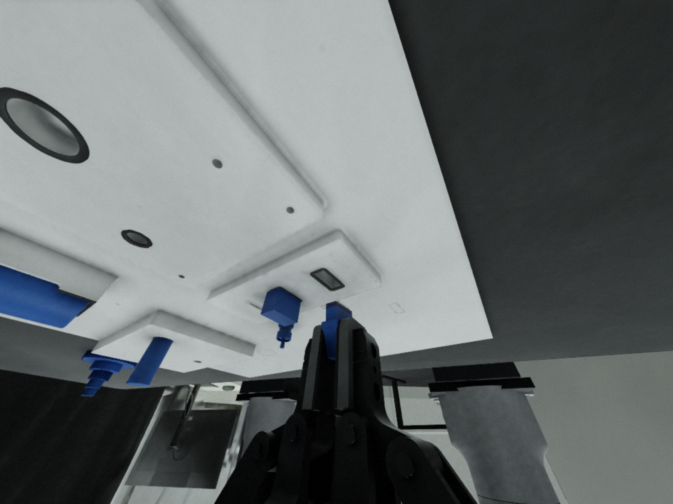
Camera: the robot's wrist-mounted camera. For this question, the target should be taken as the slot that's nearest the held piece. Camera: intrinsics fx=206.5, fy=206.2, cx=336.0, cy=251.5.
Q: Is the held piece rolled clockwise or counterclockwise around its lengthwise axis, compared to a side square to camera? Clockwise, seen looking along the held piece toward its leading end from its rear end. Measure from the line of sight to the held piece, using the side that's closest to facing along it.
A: Counterclockwise
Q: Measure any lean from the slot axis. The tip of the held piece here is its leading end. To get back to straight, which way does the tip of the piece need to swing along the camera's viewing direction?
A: Away from the camera
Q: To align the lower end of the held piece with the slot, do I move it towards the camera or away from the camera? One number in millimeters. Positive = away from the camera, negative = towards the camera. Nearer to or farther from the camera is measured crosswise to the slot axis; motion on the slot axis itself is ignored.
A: -3.7
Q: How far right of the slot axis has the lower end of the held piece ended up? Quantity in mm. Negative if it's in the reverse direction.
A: 7.3
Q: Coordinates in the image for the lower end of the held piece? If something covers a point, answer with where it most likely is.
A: (339, 307)
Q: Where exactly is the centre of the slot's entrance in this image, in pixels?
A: (328, 280)
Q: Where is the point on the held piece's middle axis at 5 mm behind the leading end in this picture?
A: (339, 316)
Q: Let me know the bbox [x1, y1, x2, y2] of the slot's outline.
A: [313, 270, 341, 289]
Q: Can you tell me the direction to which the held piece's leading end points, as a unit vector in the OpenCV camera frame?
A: [-0.01, -0.79, 0.61]
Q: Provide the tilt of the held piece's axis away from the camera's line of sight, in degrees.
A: 67
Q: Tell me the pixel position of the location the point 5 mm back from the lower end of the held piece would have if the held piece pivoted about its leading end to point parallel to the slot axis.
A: (339, 316)
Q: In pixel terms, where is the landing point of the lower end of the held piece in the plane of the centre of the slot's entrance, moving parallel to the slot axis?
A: (339, 284)
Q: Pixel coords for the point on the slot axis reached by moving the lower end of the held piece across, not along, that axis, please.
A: (326, 304)
